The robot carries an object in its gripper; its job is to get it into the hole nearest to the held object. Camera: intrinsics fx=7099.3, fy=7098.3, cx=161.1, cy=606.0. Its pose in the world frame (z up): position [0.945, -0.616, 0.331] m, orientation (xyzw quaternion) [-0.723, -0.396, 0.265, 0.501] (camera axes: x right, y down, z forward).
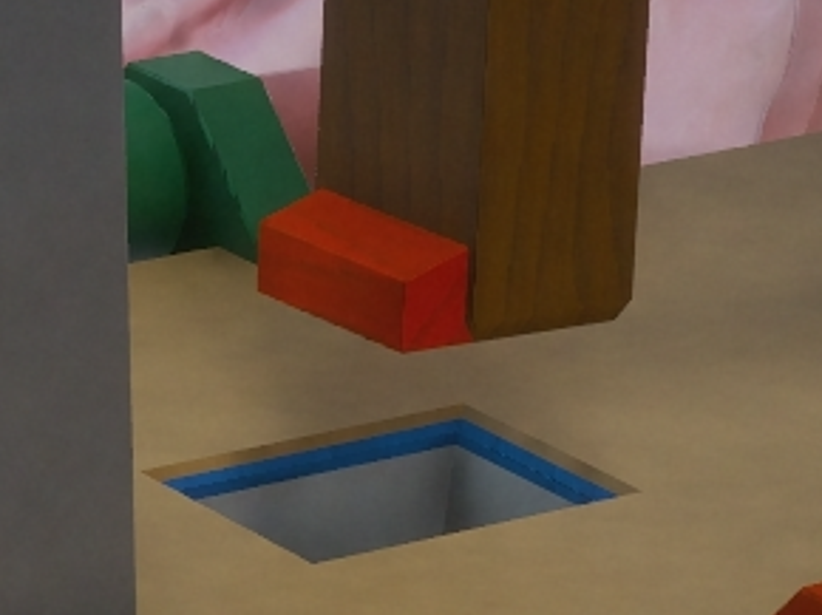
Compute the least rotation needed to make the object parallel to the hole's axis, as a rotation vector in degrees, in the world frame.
[3, 2, 0]

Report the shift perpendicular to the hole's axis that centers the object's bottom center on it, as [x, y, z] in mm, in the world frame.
[-2.3, -2.6, 0.0]

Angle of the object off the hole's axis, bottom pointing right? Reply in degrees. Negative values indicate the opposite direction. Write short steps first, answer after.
Bottom at (438, 306)
20 mm back along its center line: (450, 62)
If it were straight, that would be at (445, 65)
The difference has a component of 5.4 px right
At about 12.73 px/mm, that's 5.4 / 12.73 = 0.4 mm
Its rear end leans asin(0.4 / 20) = 1° that way, so its bottom points left
Answer: -1

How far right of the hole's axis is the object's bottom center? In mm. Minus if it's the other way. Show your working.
Bottom at (438, 306), hole at (390, 481)
Gap along the axis ≈ 15.0 mm
Pushed straight in, it lands at (433, 484)
Its miss has a component of 42.5 px right
Scale that way ≈ 12.45 px/mm
Offset = 42.5 / 12.45 = 3.4 mm
Answer: +3.4

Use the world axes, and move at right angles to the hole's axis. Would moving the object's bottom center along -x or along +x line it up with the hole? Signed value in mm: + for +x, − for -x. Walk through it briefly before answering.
Move right ≈ -3.4 mm, along [0.58, 0.81, 0.00]
Move farther from the camera ≈ 0.4 mm, along [-0.81, 0.58, 0.00]
x: -3.4 × 0.58 + 0.4 × -0.81 = -2.3 mm
Answer: -2.3

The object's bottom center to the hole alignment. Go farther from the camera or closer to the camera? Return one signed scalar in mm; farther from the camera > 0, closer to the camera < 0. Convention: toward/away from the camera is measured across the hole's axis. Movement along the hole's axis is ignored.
+0.4

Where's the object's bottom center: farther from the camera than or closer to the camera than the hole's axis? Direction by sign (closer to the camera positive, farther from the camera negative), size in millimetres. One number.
+0.4

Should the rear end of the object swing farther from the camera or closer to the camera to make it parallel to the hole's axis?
closer

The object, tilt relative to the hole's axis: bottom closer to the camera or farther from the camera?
closer

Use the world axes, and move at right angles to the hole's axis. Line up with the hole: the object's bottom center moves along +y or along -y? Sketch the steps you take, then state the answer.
Move right ≈ -3.4 mm, along [0.58, 0.81, 0.00]
Move farther from the camera ≈ 0.4 mm, along [-0.81, 0.58, 0.00]
y: -3.4 × 0.81 + 0.4 × 0.58 = -2.5 mm
Answer: -y

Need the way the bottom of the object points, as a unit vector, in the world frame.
[0.03, -0.05, -1.00]

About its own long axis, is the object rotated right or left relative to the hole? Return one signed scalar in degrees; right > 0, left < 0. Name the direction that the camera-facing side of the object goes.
+1
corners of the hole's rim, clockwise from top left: (144, 471), (462, 404), (638, 491), (314, 562)
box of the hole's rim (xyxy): [144, 404, 638, 562]
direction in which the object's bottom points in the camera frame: [-0.04, 0.95, 0.31]
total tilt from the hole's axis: 3°
